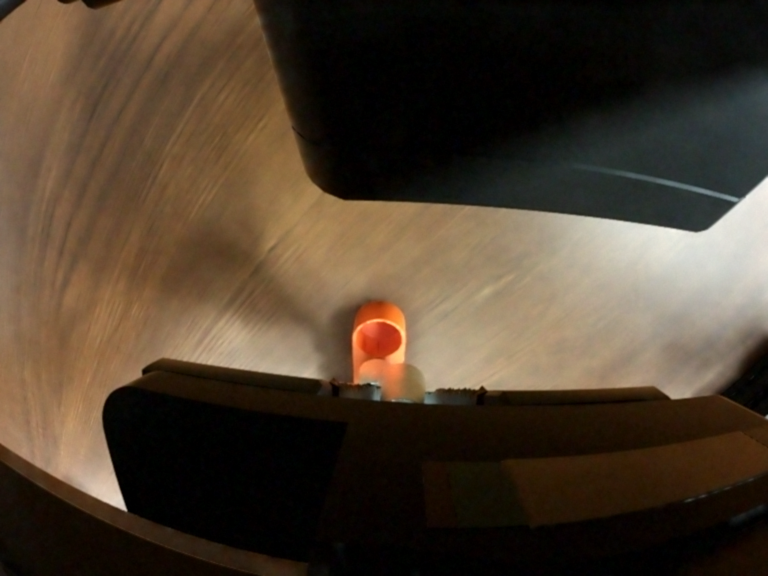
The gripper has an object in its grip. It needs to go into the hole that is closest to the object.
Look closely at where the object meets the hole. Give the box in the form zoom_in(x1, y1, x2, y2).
zoom_in(330, 280, 470, 420)
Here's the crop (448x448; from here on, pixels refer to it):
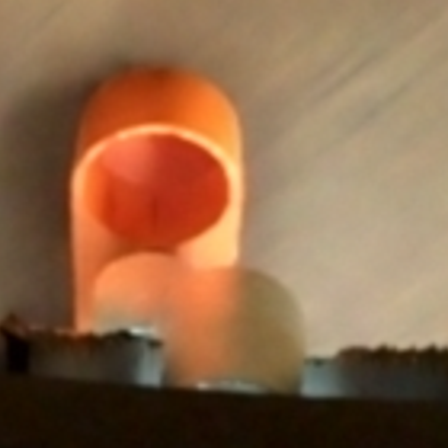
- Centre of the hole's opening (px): (156, 191)
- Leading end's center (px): (229, 328)
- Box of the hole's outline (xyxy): [83, 133, 229, 245]
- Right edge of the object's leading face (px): (305, 330)
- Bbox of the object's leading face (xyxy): [154, 263, 305, 390]
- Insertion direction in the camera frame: [0.02, -0.52, 0.85]
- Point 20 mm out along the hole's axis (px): (149, 323)
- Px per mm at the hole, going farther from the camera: 7.1
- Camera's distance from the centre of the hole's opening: 13.0 cm
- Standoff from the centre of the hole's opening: 12.9 mm
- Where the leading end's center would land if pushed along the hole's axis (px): (228, 247)
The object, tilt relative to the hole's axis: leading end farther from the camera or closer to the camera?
Farther
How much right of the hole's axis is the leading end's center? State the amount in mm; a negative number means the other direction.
8.0
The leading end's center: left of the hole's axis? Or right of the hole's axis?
Right
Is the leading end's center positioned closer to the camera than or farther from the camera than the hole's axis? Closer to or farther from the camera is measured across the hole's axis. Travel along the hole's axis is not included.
Farther
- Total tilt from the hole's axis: 14°
